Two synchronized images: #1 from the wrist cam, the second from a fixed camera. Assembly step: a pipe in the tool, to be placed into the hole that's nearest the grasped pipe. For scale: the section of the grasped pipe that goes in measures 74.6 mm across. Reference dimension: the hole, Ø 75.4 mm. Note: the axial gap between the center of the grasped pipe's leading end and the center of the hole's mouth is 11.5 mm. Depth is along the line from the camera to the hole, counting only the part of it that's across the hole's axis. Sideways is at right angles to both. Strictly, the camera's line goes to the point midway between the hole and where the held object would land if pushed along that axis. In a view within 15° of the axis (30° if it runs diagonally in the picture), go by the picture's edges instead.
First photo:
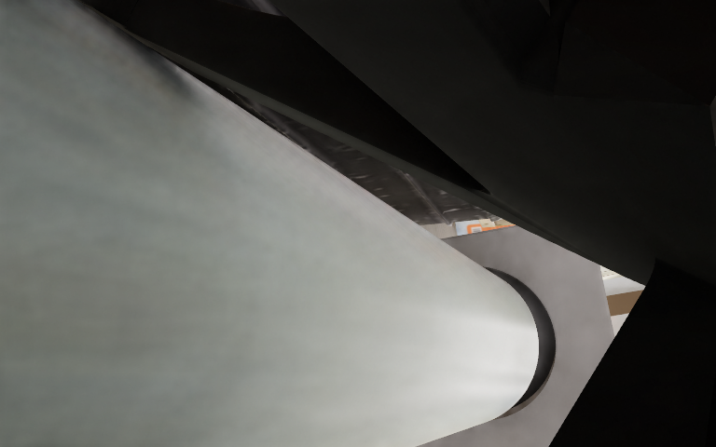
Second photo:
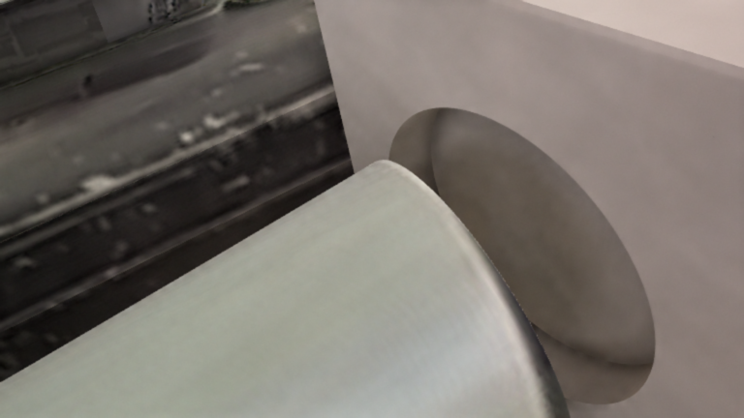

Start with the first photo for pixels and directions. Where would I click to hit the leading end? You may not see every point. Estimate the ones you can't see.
(457, 343)
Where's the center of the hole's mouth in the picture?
(474, 342)
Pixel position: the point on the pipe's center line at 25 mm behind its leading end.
(441, 341)
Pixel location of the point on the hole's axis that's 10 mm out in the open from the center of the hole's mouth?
(471, 345)
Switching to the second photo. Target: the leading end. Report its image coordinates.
(462, 307)
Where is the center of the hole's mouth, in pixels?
(503, 262)
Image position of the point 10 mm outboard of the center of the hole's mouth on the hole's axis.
(471, 288)
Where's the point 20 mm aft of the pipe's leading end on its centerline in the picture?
(386, 357)
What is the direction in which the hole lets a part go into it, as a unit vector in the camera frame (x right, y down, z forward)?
[0.75, -0.52, 0.41]
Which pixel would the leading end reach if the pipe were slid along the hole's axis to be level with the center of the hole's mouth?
(498, 278)
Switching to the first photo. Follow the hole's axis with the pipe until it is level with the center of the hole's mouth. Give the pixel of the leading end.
(460, 340)
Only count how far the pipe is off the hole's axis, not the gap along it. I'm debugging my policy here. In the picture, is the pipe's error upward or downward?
Upward
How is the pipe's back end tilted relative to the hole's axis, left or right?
left
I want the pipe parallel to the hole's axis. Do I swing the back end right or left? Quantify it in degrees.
7° right
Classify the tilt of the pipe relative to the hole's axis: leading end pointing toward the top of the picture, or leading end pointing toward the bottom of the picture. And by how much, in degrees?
9° down
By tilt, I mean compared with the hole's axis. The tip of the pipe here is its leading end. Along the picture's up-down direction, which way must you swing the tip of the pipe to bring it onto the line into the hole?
Upward
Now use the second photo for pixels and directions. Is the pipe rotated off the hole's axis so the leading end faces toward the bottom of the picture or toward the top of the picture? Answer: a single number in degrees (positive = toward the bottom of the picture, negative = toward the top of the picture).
6
